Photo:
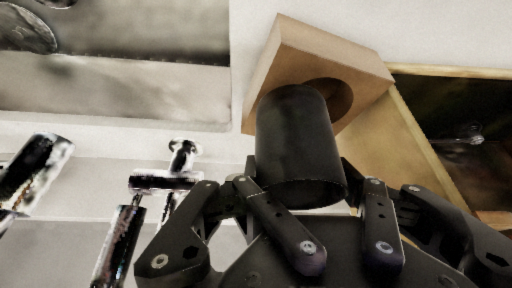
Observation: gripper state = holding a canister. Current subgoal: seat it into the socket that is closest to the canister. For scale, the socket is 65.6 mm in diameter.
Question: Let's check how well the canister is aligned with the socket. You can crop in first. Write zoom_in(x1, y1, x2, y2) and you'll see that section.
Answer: zoom_in(200, 0, 440, 240)
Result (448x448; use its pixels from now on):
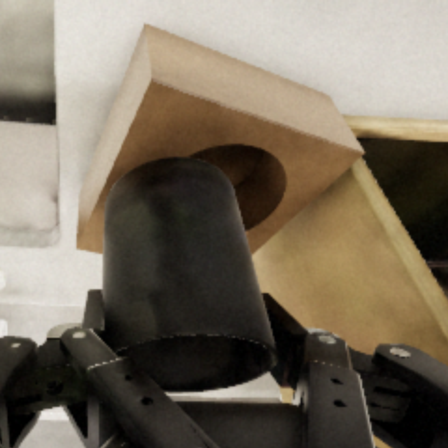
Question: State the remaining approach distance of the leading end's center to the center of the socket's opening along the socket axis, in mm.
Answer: 1.9 mm
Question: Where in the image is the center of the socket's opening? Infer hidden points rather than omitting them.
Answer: (216, 200)
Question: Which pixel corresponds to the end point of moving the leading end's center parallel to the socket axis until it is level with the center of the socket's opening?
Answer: (167, 203)
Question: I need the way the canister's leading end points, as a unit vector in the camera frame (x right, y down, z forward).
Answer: [0.01, -0.83, 0.56]
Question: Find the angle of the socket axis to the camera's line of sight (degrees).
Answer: 46.7°
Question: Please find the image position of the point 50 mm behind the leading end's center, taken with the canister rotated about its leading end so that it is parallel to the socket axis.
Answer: (178, 291)
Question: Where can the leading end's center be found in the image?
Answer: (167, 206)
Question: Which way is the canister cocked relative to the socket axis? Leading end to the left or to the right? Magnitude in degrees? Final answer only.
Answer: Right, 0.7°
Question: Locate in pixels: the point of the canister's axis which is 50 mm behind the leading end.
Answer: (177, 292)
